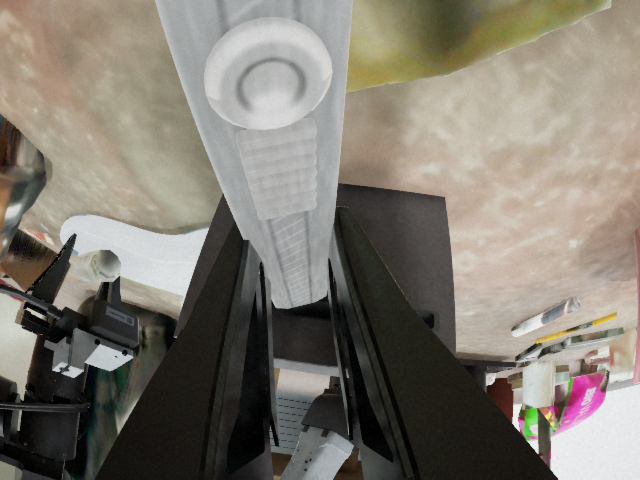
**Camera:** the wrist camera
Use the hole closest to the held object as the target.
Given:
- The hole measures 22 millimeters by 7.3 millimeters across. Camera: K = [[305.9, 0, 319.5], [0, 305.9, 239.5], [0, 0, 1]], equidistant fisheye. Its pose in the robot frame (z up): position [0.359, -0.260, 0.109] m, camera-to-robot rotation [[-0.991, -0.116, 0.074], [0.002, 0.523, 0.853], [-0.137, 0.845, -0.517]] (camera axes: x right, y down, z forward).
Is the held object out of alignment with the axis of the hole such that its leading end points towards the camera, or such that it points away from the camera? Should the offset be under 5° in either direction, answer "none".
none

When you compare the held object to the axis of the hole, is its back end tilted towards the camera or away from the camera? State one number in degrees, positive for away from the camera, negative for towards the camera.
-4
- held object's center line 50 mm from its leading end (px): (291, 242)
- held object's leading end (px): (300, 299)

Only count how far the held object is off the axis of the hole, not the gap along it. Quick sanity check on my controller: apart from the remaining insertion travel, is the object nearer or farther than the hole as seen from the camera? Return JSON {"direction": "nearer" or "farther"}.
{"direction": "farther"}

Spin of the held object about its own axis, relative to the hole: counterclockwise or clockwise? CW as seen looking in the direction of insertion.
counterclockwise

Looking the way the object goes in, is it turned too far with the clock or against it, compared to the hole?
Against it
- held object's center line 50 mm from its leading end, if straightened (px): (289, 231)

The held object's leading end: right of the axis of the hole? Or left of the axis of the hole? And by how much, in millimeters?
left, 6 mm

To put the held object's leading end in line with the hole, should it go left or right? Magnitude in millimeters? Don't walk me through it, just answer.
right, 6 mm

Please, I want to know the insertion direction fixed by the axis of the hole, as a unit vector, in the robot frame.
[0.00, 1.00, 0.00]

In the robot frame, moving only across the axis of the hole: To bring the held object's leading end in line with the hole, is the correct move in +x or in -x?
-x

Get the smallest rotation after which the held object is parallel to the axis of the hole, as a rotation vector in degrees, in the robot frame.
[4, 0, 1]
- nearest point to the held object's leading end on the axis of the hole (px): (315, 306)

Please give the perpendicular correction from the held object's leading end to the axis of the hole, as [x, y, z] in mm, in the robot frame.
[-6.4, 0.0, 2.6]

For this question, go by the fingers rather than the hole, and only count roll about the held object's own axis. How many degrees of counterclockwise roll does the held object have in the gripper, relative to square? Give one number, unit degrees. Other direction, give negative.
9
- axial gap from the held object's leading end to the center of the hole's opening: 3 mm
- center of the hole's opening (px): (315, 308)
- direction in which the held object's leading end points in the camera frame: [-0.01, 0.47, 0.89]
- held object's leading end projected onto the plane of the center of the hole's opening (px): (300, 301)
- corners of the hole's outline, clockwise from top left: (290, 297), (343, 304), (341, 320), (287, 313)
